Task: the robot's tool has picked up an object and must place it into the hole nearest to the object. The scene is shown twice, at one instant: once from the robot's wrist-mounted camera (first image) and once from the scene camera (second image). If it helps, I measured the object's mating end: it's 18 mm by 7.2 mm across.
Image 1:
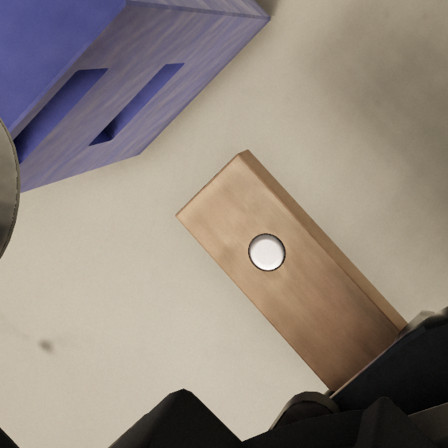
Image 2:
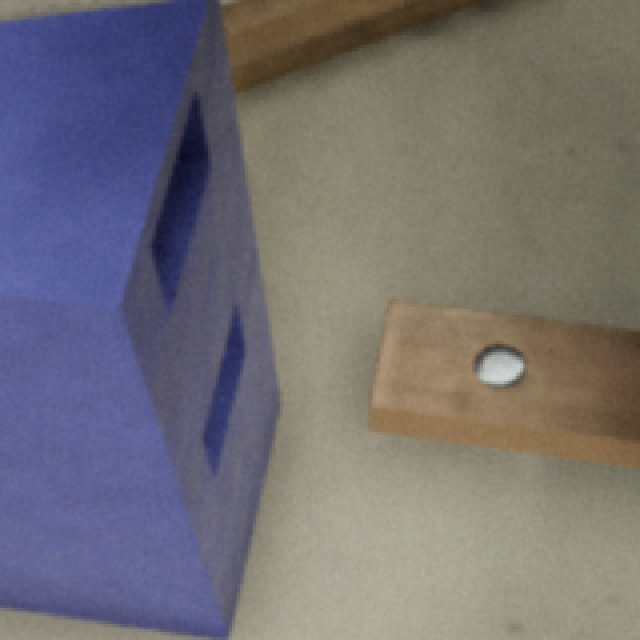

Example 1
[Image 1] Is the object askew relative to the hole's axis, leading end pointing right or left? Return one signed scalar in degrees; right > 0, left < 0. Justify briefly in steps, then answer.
Leading end at [211, 181]
30 mm back along its center line: [319, 300]
If it were straight, that would be at [320, 299]
The difference has a component of 1.1 px left
At about 5.37 px/mm, that's 1.1 / 5.37 = 0.2 mm
Its rear end leans asin(0.2 / 30) = 0° that way
Answer: 0

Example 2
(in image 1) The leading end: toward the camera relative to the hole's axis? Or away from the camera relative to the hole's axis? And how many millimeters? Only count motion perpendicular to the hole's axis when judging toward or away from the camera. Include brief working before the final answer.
Image 1: leading end at [211, 181], hole at [137, 104]
Image 2: leading end at [378, 365], hole at [225, 392]
Let g be the gap along the axis, d the offset away from image 1's camera, and s the offset to the right in image 1
s ≈ 0.2 mm
In image 1 it looks 20.5 mm out along the axis: 0.98 g + 0.2 d = 20.5
In image 2 it looks -6.6 mm across the axis (down is positive): 0.75 d - 0.66 s = -6.6
Solving: g = 22.7 mm, d = -8.6 mm
Answer: 8.6 mm toward

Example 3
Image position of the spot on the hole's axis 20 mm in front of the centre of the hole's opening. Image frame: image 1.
[203, 175]

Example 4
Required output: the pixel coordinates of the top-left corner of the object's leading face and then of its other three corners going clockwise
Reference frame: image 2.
[388, 297], [389, 327], [368, 432], [367, 405]

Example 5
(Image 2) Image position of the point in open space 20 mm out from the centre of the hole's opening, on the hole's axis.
[358, 409]

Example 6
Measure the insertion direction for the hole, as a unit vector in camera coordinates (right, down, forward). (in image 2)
[-0.98, -0.14, 0.10]

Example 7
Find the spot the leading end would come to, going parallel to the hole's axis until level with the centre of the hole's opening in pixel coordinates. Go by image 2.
[222, 345]

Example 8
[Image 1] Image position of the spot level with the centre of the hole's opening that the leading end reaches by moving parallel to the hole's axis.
[132, 96]

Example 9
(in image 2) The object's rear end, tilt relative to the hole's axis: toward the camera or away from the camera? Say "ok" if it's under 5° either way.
ok
